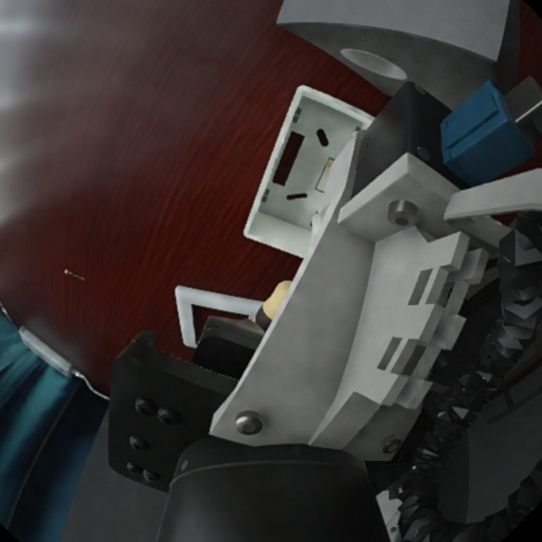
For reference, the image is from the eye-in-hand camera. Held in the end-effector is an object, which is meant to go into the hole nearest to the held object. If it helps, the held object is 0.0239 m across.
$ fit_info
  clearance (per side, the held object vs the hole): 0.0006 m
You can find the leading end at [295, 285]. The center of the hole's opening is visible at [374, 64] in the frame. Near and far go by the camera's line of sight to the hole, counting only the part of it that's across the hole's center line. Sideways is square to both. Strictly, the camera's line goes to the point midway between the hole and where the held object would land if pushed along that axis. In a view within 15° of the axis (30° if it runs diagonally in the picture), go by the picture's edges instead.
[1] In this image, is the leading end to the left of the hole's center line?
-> No
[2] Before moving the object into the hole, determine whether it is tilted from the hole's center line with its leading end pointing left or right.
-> Right
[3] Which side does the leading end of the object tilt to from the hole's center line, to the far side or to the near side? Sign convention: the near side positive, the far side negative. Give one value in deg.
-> -13
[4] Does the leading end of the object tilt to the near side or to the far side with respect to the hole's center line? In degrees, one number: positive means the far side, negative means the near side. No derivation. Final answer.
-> 13
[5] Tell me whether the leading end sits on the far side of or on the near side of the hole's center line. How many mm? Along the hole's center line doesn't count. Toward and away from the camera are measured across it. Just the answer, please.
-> 0 mm
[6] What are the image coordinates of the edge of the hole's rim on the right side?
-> [404, 77]
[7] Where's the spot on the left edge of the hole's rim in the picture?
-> [343, 53]
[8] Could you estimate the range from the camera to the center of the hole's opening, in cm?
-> 11.3 cm
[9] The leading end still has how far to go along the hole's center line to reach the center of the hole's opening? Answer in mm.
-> 111 mm
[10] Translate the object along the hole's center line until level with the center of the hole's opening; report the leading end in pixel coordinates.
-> [387, 69]
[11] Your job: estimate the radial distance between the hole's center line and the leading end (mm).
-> 6 mm
